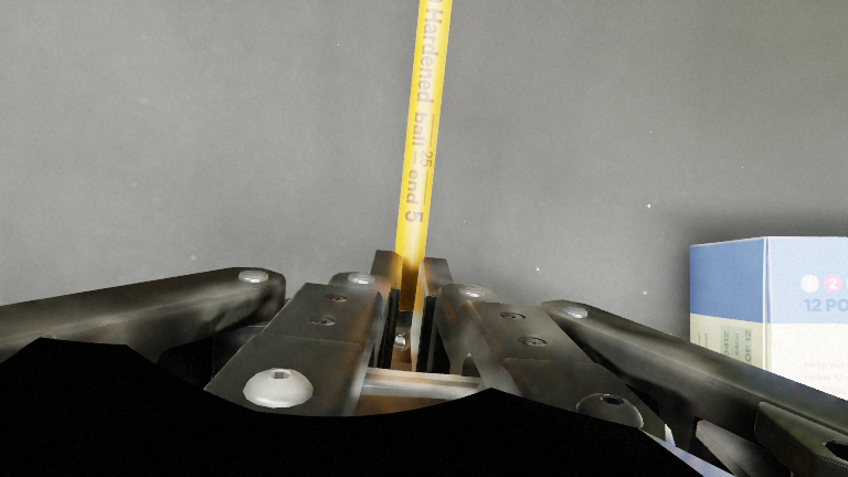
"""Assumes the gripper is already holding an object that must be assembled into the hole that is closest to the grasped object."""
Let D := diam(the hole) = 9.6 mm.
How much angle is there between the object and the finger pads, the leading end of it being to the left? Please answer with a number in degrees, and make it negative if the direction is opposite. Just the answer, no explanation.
0

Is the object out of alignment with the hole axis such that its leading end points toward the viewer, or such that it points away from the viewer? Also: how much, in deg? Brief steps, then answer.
If it were straight, the object would be seen about 57° from end-on
It's seen about 69° from end-on
Its back end leans 69 - 57 = 12° away from the viewer, so its leading end points toward the viewer
=> 12° toward

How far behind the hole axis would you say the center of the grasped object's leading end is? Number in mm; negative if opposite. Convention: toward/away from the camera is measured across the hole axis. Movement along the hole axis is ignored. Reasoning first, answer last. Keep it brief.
Leading end at (399, 348), hole at (412, 353)
Gap along the axis ≈ 1.5 mm
Pushed straight in, it lands at (400, 353)
Its miss has a component of 1.3 px away from the viewer
Scale that way ≈ 2.1 px/mm
Offset = 1.3 / 2.1 = 0.6 mm
=> 0.6
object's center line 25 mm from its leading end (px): (409, 255)
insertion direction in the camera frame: [0.06, 0.93, 0.37]
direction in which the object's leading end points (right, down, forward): [-0.10, 0.98, 0.16]
